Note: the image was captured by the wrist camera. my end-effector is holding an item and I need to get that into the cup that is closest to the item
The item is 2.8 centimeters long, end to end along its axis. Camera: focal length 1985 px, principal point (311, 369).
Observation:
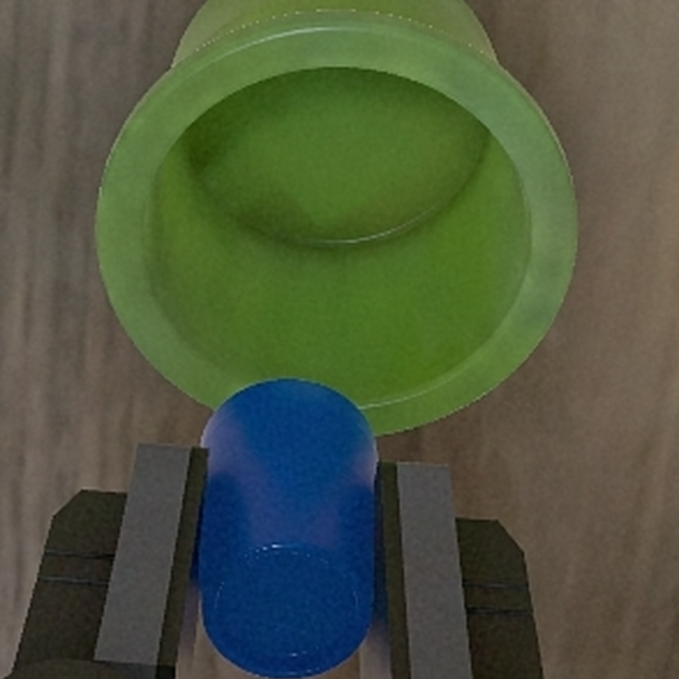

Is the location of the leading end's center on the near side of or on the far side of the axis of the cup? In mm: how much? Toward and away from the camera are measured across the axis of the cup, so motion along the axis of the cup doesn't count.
far side, 15 mm

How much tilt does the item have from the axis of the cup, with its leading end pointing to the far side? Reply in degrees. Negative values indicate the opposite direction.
+5

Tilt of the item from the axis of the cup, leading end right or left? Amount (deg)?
left, 1°
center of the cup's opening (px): (336, 246)
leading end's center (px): (288, 454)
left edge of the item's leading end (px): (199, 453)
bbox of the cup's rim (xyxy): [141, 68, 531, 405]
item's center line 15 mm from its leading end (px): (287, 535)
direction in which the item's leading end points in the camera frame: [0.00, -0.49, 0.87]
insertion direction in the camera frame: [0.00, -0.56, 0.83]
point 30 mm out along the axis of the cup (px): (338, 408)

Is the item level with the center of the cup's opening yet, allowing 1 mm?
no
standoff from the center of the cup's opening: 17 mm
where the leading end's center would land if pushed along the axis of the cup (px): (290, 361)
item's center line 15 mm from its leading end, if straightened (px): (286, 545)
